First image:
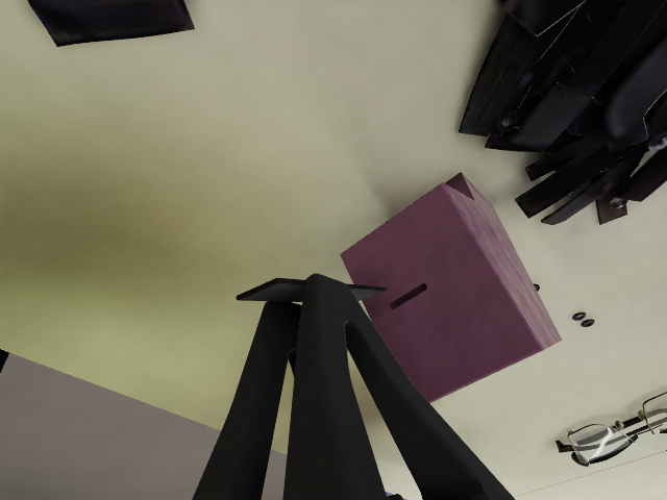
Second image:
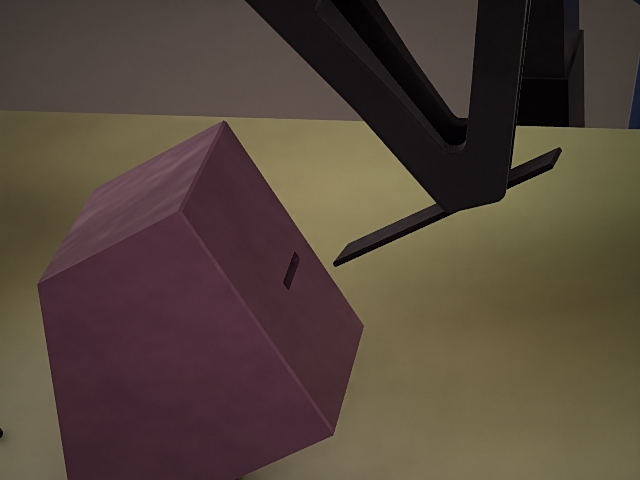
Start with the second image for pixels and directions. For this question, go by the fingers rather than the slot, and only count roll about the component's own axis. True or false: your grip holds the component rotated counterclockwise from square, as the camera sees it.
False
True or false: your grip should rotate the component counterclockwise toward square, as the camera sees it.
True
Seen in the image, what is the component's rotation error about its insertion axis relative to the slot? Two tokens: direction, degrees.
clockwise 11
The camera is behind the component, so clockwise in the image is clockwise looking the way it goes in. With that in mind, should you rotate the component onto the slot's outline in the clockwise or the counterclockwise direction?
Rotate it in the counterclockwise direction.
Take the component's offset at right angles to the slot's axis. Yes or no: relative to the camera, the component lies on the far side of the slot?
Yes
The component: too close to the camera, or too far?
Too far
